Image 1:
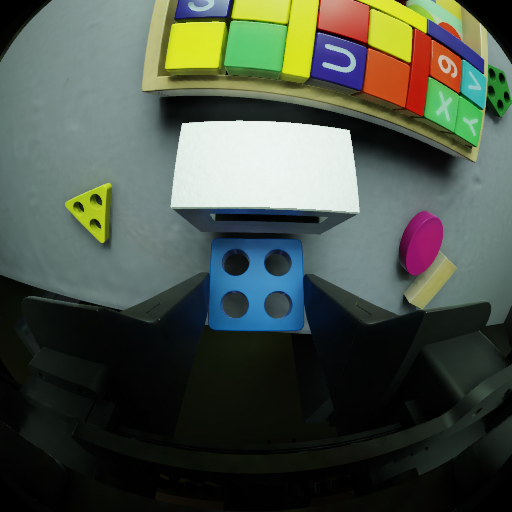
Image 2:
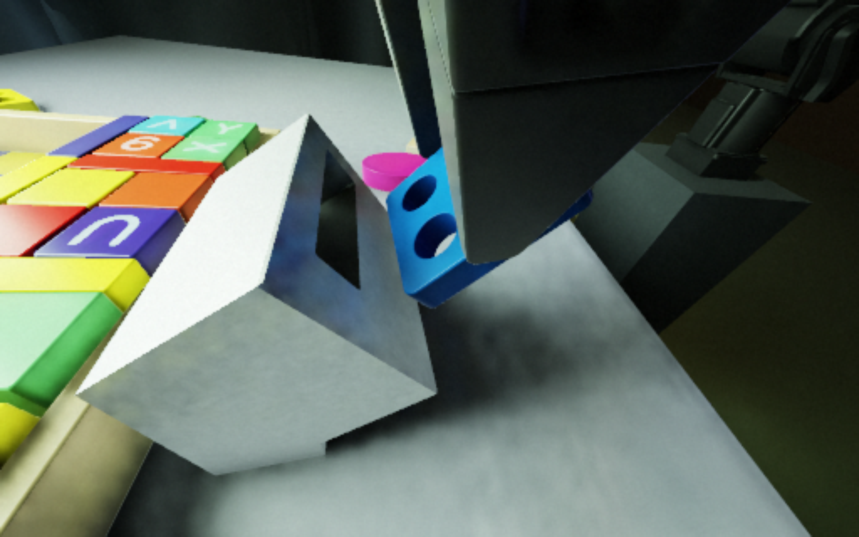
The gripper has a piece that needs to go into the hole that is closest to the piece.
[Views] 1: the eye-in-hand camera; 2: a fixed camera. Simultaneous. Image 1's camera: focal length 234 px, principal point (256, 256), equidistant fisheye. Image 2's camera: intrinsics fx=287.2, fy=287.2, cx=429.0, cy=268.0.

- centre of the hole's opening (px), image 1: (268, 218)
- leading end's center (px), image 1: (256, 240)
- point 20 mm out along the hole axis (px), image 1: (268, 264)
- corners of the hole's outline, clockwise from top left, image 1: (209, 213), (328, 217), (319, 223), (214, 220)
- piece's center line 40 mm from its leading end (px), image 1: (256, 322)
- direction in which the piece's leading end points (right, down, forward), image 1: [0.01, -0.97, 0.24]
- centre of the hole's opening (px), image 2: (340, 208)
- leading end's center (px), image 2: (402, 246)
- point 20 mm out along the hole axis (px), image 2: (405, 167)
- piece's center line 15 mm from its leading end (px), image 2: (443, 214)
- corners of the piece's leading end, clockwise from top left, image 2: (384, 198), (401, 213), (427, 312), (404, 298)
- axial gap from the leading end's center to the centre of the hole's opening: 7.6 mm
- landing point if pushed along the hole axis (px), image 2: (380, 259)
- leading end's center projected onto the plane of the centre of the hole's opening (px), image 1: (257, 225)

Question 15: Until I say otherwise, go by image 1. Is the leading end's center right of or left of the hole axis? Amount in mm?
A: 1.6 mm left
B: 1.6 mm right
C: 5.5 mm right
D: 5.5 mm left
D

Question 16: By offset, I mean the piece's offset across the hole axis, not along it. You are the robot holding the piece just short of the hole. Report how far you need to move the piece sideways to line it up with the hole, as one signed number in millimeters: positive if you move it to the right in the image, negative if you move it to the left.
+5.5 mm

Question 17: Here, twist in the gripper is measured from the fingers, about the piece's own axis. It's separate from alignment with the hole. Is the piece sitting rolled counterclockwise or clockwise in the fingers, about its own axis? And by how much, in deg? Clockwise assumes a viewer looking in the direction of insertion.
0°

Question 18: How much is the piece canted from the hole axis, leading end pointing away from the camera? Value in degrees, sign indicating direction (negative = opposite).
+10

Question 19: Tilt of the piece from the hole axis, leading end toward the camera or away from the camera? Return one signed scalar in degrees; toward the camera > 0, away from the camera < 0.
-10

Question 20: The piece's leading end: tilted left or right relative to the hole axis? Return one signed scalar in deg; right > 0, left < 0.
-1

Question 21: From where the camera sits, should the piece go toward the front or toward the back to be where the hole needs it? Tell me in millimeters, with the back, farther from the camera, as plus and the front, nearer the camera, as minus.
-17.3 mm
